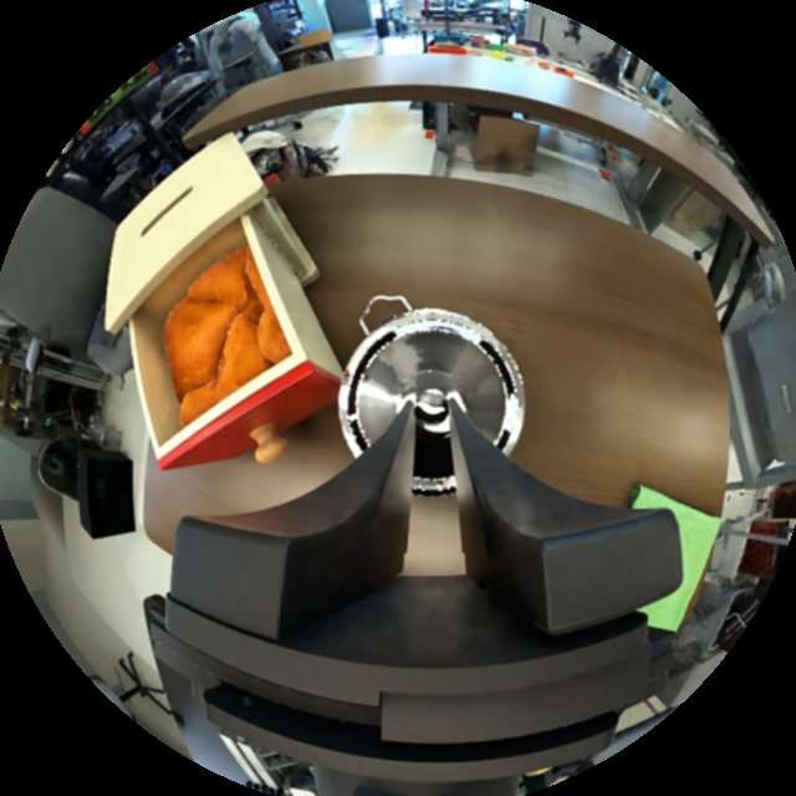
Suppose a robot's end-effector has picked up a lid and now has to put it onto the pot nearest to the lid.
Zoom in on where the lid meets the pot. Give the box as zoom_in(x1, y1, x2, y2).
zoom_in(190, 180, 620, 610)
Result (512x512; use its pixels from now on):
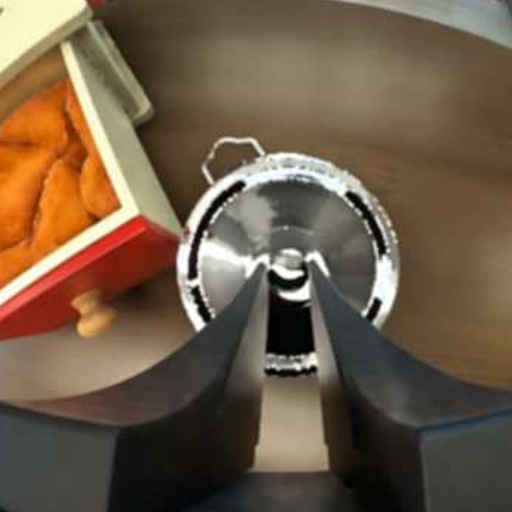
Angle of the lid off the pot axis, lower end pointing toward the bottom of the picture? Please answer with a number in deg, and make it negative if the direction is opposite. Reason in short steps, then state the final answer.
Lower end at [288, 269]
10 mm back along its center line: [287, 271]
If it were straight, that would be at [288, 265]
The difference has a component of 5.4 px toward the bottom of the picture
At about 2.43 px/mm, that's 5.4 / 2.43 = 2.2 mm
Its rear end leans asin(2.2 / 10) = 13° that way, so its lower end points toward the top of the picture
Final answer: -13
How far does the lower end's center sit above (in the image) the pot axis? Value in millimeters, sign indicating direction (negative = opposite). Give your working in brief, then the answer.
Lower end at [288, 269], pot at [282, 240]
Gap along the axis ≈ 22.9 mm
Pushed straight on, it lands at [287, 276]
Its miss has a component of 35.3 px toward the bottom of the picture
Scale that way ≈ 1.95 px/mm
Offset = 35.3 / 1.95 = 18.1 mm
Final answer: -18.1
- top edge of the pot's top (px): [279, 152]
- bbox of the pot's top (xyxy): [187, 153, 377, 340]
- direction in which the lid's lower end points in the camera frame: [0.13, -0.05, 0.99]
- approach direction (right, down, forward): [0.10, 0.18, 0.98]
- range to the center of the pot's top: 17.6 cm
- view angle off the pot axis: 13°
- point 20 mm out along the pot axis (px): [282, 230]
